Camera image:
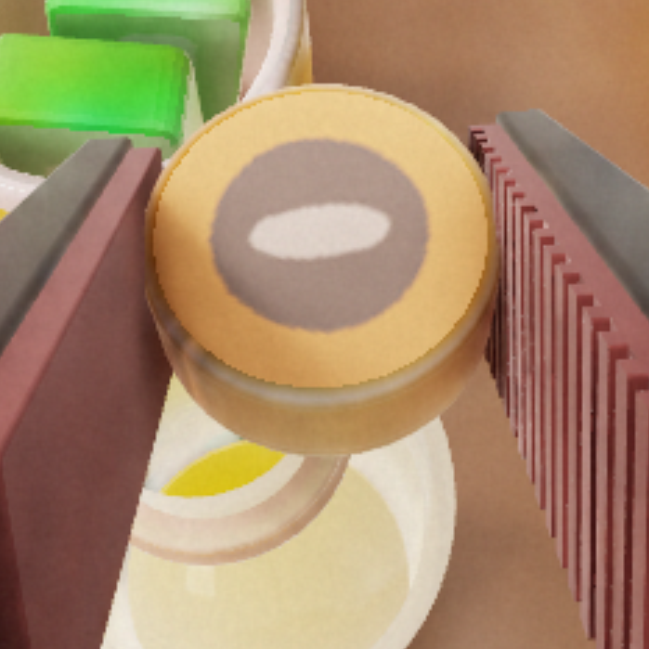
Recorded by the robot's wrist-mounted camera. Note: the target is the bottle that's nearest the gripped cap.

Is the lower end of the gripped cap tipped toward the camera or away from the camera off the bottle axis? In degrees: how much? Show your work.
If it were straight, the gripped cap would be seen about 20° from end-on
It's seen about 25° from end-on
Its upper end leans 25 - 20 = 5° away from the camera, so its lower end points toward the camera
Answer: toward, 5°
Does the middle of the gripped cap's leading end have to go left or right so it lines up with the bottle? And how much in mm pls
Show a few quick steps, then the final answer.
Lower end at (324, 297), bottle at (205, 405)
Gap along the axis ≈ 25.8 mm
Pushed straight on, it lands at (326, 374)
Its miss has a component of 124.7 px right
Scale that way ≈ 8.62 px/mm
Offset = 124.7 / 8.62 = 14.5 mm
Answer: left, 14.5 mm
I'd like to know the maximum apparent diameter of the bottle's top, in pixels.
290 px
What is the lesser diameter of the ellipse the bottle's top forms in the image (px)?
271 px
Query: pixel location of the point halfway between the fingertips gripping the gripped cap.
(320, 241)
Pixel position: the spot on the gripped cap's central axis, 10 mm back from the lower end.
(321, 250)
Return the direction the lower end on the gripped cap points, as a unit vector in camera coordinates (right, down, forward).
[0.04, 0.43, 0.90]
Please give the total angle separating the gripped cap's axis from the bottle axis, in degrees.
5°
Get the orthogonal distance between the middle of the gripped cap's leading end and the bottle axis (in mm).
14.5 mm
